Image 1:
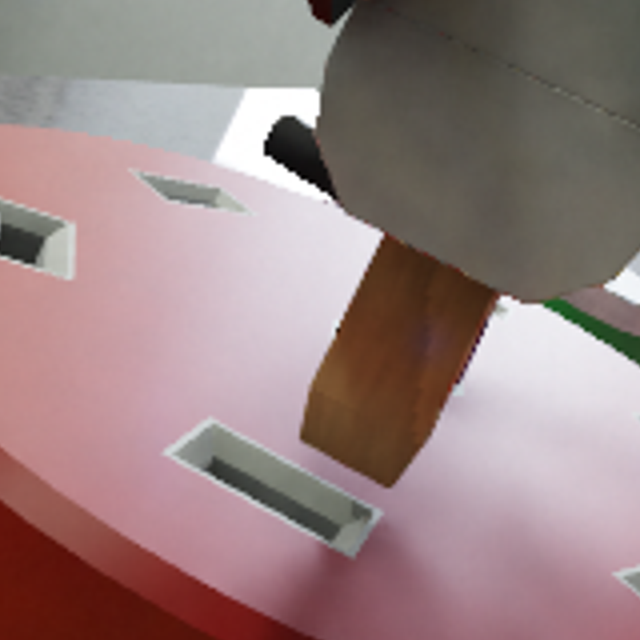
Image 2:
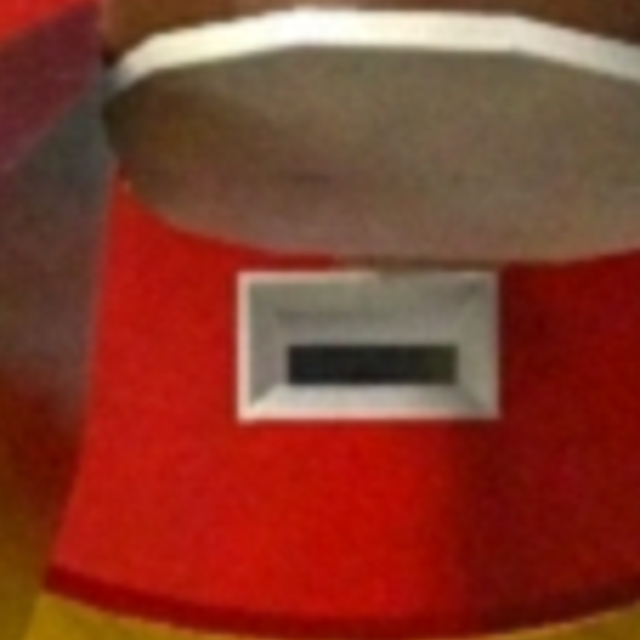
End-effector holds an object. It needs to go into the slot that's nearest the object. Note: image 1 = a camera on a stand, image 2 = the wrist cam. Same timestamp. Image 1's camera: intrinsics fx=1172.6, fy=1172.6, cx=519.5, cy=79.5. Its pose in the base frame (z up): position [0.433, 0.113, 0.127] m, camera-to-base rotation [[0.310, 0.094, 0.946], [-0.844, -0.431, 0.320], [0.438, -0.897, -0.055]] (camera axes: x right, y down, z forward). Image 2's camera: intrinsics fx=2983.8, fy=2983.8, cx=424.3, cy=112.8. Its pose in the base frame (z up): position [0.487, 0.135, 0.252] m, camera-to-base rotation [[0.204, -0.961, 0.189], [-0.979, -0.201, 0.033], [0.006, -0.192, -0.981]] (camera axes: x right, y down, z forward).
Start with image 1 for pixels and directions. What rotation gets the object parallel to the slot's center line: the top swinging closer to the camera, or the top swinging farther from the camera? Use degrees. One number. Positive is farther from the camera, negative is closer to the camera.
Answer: -6
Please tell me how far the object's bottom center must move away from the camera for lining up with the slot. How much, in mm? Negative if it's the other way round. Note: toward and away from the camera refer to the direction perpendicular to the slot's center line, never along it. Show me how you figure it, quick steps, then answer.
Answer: Bottom at [345, 463], slot at [276, 484]
Gap along the axis ≈ 1.6 mm
Pushed straight in, it lands at [335, 483]
Its miss has a component of 26.0 px farther from the camera
Scale that way ≈ 6.47 px/mm
Offset = 26.0 / 6.47 = 4.0 mm
Answer: -4.0
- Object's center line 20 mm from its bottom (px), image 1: [469, 206]
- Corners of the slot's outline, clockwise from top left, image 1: [182, 455], [216, 429], [365, 510], [342, 544]
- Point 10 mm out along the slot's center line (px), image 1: [341, 351]
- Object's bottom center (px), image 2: [424, 258]
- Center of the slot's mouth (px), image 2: [368, 344]
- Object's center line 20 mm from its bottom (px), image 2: [419, 156]
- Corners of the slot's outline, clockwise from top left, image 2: [258, 291], [477, 289], [478, 397], [258, 399]
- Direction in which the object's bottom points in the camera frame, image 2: [0.01, 0.29, 0.96]
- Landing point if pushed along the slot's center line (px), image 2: [424, 262]
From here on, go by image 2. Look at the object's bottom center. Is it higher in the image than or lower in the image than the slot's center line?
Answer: Higher
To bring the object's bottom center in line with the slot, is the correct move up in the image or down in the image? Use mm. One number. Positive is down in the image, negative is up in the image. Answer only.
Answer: 4.5
